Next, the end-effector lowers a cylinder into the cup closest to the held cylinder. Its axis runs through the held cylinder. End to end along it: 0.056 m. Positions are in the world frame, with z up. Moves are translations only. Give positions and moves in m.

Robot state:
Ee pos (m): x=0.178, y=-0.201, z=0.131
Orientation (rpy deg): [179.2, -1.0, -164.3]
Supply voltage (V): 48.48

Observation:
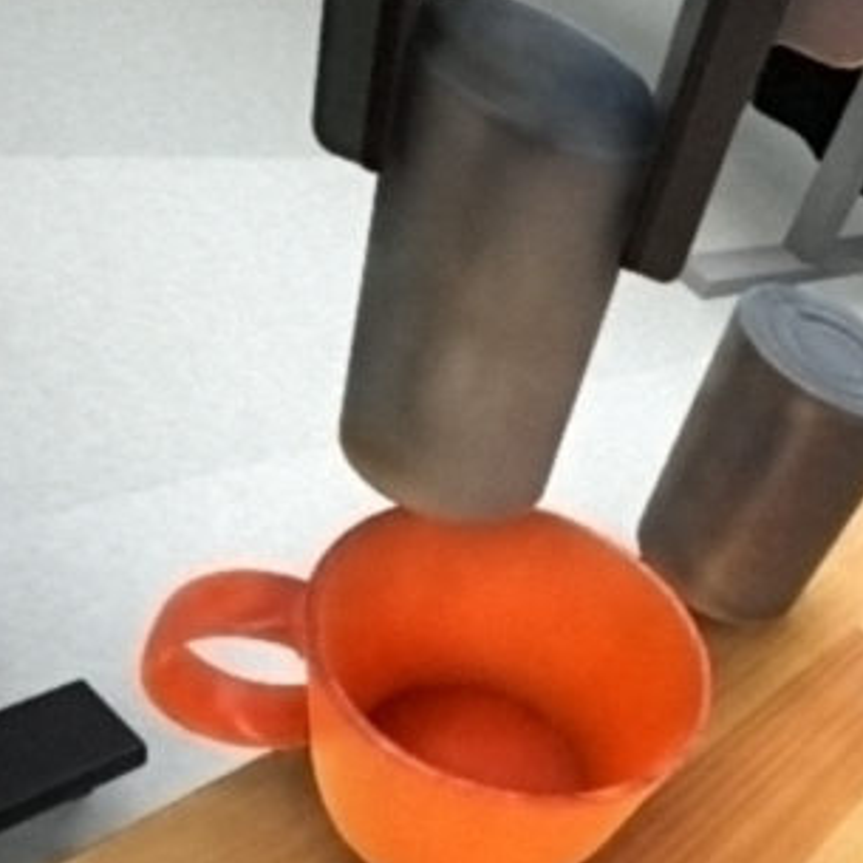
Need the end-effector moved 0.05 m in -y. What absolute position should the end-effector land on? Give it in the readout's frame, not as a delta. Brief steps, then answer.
Now at x=0.178, y=-0.201, z=0.131
Move by x=0.000, y=-0.050, z=0.000
x: 0.178 + 0.000 = 0.178
y: -0.201 - 0.050 = -0.251
z: 0.131 + 0.000 = 0.131
Answer: x=0.178, y=-0.251, z=0.131

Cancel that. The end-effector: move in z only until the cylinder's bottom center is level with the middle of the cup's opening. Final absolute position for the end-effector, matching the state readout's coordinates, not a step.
x=0.178, y=-0.201, z=0.119
